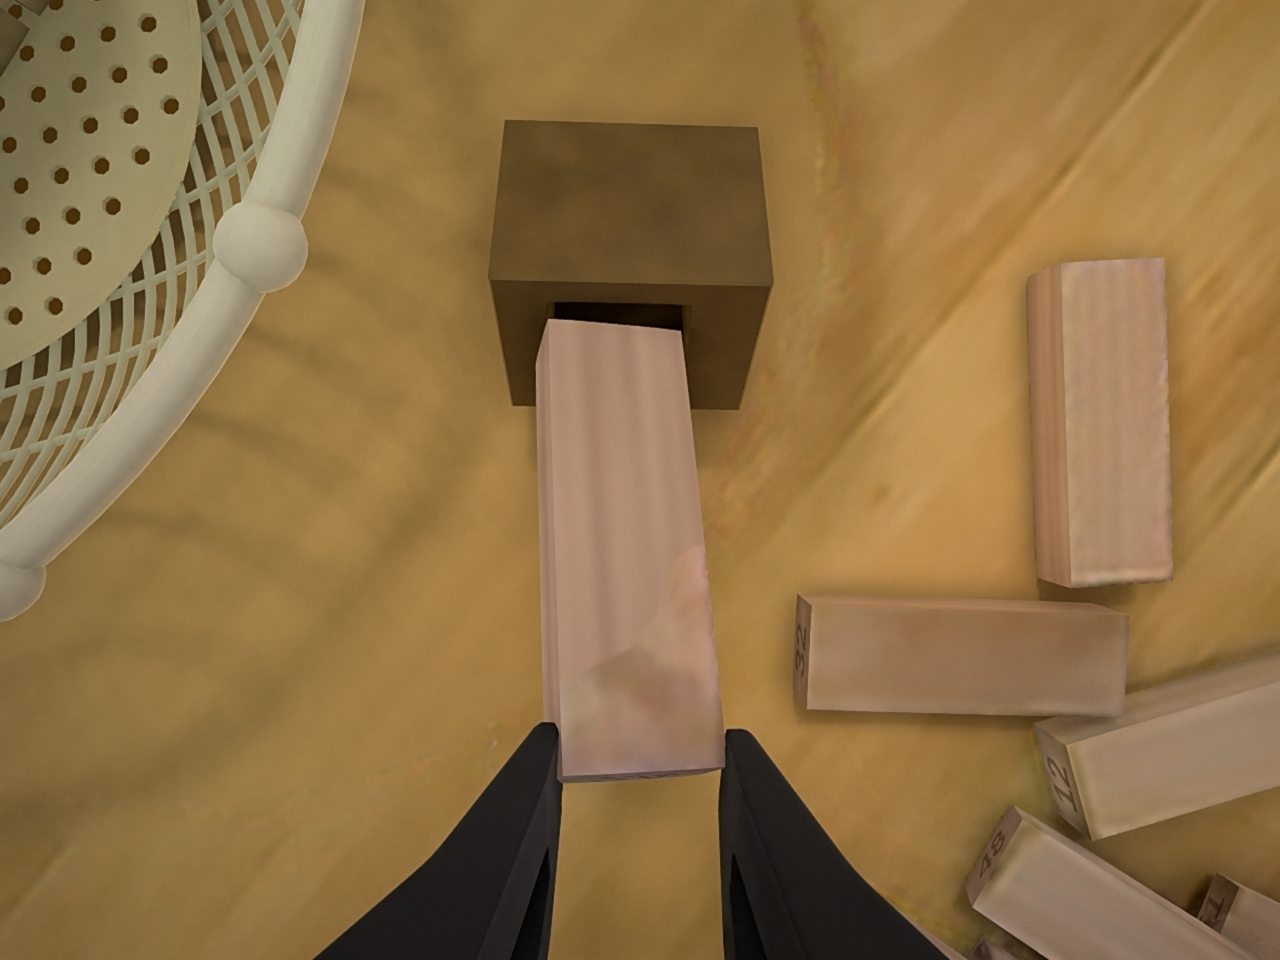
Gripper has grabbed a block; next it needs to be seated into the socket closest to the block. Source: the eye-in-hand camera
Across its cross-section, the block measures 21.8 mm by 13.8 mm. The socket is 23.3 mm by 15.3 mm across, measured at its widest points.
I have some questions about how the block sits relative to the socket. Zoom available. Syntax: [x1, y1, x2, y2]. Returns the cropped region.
[260, 130, 920, 790]
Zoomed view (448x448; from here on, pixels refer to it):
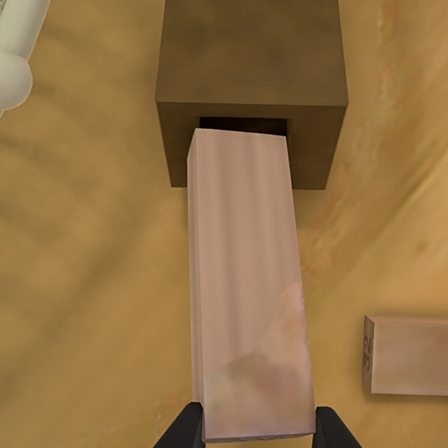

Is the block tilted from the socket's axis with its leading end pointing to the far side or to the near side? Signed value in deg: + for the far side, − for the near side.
-4

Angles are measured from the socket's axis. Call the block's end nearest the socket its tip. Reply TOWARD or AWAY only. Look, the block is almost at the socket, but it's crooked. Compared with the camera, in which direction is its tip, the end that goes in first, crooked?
TOWARD

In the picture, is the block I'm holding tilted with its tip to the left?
Yes

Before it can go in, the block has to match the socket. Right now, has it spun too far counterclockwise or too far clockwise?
clockwise

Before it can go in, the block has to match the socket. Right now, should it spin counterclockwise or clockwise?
counterclockwise

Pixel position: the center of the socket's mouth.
(243, 138)

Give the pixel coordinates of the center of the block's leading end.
(235, 147)

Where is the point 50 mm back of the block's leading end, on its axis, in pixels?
(248, 355)

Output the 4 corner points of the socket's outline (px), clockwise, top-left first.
(193, 116), (294, 118), (288, 157), (197, 156)

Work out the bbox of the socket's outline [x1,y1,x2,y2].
[193, 116, 294, 157]

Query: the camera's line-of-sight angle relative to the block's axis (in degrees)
57 deg

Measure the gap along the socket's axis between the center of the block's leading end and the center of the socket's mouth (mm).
2.7 mm

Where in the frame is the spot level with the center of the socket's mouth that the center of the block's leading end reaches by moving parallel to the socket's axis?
(235, 138)

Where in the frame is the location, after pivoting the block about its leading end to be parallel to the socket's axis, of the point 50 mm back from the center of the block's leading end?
(231, 351)
